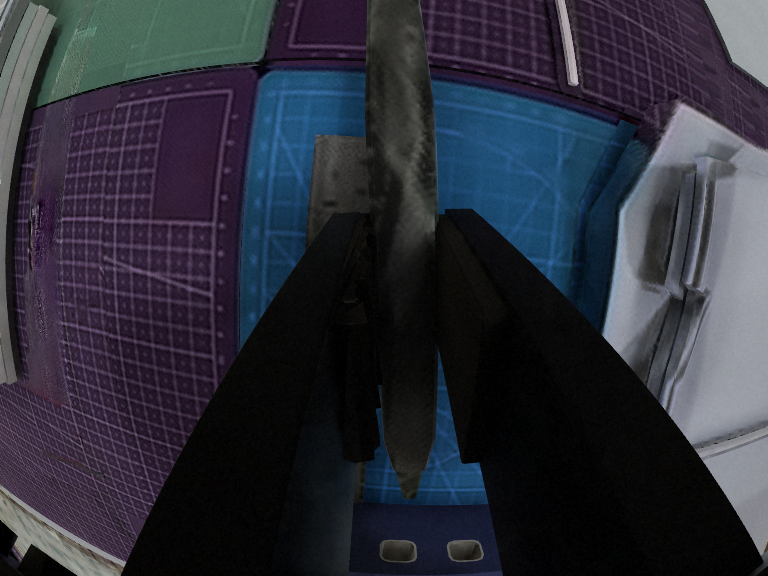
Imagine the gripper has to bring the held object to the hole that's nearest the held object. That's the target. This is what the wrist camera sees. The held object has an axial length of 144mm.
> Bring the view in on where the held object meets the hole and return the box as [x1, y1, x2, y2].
[260, 306, 530, 576]
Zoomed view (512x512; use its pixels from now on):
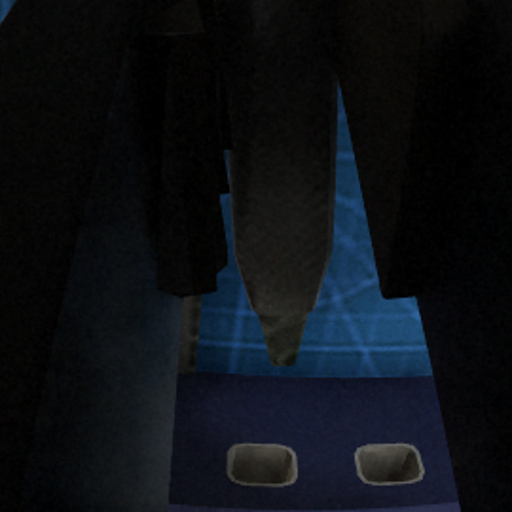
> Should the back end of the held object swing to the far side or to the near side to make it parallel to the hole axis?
Far side
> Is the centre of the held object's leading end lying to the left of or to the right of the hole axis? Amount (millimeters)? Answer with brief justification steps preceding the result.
Leading end at [283, 365], hole at [262, 464]
Gap along the axis ≈ 31.7 mm
Pushed straight in, it lands at [262, 471]
Its miss has a component of 1.7 px right
Scale that way ≈ 5.1 px/mm
Offset = 1.7 / 5.1 = 0.3 mm
So: Right, 0.3 mm
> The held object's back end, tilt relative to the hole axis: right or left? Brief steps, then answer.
Leading end at [283, 365]
50 mm back along its center line: [279, 117]
If it were straight, that would be at [326, 96]
The difference has a component of 42.0 px left
At about 7.54 px/mm, that's 42.0 / 7.54 = 5.6 mm
Its back end leans asin(5.6 / 50) = 6° that way, so its leading end points right
So: Left
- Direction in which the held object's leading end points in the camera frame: [0.05, 0.96, 0.29]
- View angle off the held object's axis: 38°
